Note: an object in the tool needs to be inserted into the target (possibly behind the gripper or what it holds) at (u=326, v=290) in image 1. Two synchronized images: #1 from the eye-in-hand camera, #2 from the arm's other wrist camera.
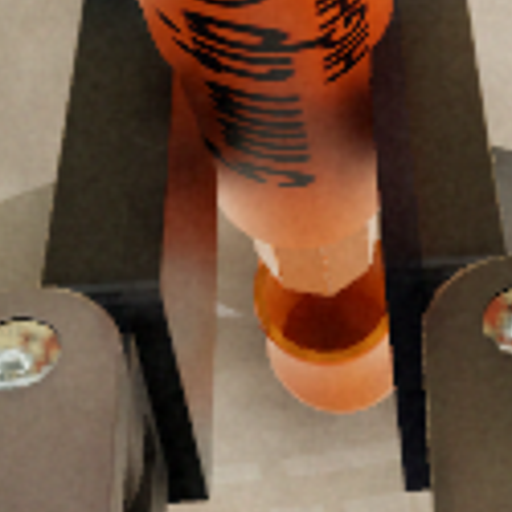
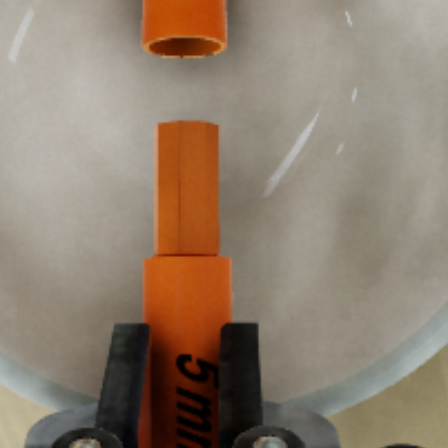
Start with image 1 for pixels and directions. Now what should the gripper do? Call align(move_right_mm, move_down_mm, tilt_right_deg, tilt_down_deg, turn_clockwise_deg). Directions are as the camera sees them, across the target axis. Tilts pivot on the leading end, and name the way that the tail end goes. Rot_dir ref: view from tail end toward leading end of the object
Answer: align(0.1, 1.9, 0, 0, 0)
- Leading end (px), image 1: x=317, y=237
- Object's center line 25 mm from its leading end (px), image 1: x=303, y=164
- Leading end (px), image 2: x=186, y=126
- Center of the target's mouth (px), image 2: x=184, y=47
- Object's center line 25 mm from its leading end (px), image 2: x=186, y=248
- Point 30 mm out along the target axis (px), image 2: x=186, y=192
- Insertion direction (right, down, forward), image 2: [-0.01, -0.99, 0.14]
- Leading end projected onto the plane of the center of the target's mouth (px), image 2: x=185, y=49
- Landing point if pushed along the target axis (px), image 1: x=325, y=274
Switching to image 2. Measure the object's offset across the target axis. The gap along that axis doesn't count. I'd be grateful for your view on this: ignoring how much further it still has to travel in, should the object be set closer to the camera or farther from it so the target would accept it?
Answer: closer
